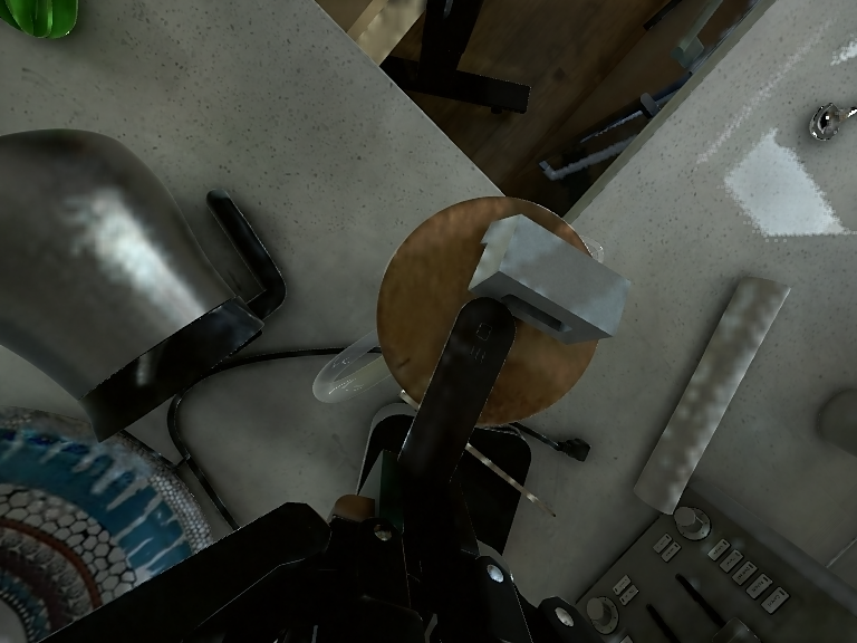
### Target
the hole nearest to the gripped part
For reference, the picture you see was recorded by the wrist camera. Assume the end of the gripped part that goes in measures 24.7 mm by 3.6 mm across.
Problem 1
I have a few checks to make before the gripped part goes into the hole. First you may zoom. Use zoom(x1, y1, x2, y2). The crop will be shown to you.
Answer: zoom(320, 210, 690, 580)
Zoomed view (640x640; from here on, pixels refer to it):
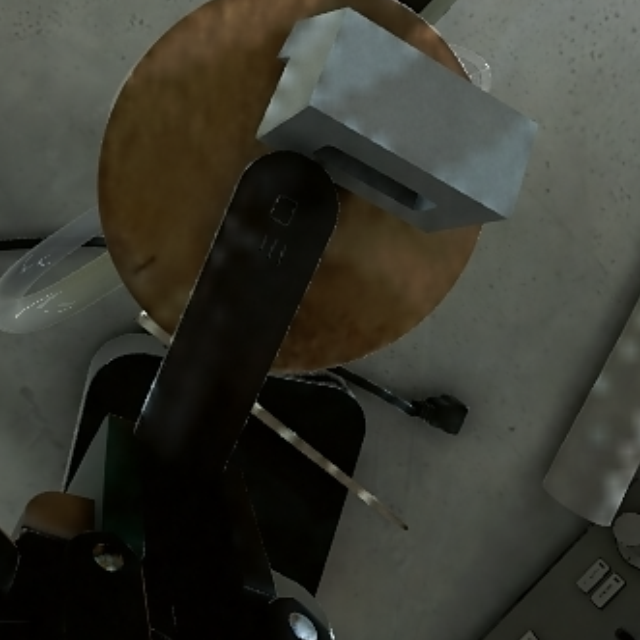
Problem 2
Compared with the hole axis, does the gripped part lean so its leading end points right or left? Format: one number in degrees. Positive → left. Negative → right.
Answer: -2
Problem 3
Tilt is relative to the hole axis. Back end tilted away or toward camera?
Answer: away
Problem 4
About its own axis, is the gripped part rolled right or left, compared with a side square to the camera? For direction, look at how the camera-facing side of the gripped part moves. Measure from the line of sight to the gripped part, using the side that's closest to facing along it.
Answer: right
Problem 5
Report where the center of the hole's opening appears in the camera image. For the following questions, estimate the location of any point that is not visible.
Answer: x=375, y=179
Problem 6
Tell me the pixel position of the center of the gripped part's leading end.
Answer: x=307, y=158
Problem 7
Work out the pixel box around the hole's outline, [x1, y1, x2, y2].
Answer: [310, 143, 441, 212]
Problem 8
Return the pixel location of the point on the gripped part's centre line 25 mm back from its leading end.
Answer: x=263, y=257
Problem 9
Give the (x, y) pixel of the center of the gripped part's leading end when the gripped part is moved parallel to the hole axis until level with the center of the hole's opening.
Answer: x=309, y=154
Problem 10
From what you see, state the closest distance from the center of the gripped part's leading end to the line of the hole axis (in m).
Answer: 0.016
